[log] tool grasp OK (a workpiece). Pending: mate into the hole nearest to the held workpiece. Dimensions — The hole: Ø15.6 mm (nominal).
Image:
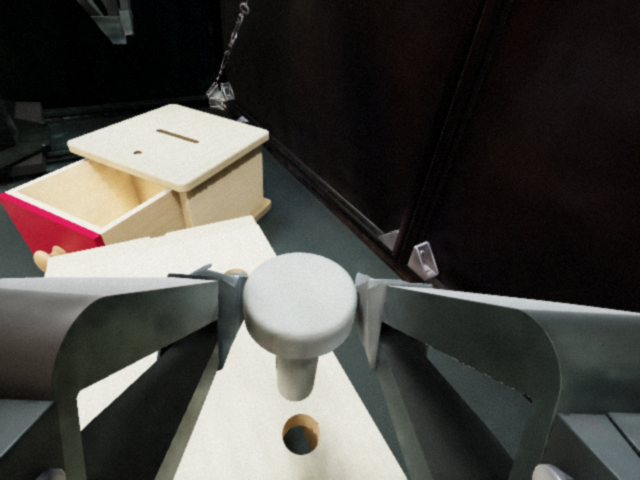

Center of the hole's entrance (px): (301, 433)
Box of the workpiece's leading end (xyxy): [277, 366, 313, 402]

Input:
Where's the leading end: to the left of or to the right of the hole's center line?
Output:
Left

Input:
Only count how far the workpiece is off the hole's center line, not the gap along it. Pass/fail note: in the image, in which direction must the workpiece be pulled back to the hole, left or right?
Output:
Right
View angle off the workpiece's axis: 28 degrees
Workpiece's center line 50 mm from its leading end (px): (300, 299)
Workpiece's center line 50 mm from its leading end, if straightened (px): (302, 301)

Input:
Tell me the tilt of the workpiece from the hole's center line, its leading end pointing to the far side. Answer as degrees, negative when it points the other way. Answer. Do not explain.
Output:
-1
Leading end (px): (295, 383)
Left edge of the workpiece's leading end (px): (277, 381)
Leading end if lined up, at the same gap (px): (304, 411)

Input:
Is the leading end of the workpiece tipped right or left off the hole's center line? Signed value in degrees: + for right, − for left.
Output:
1

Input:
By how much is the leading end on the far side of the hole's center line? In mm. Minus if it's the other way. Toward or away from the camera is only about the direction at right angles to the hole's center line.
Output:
10.0
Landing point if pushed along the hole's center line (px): (293, 407)
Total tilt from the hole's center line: 1 degree
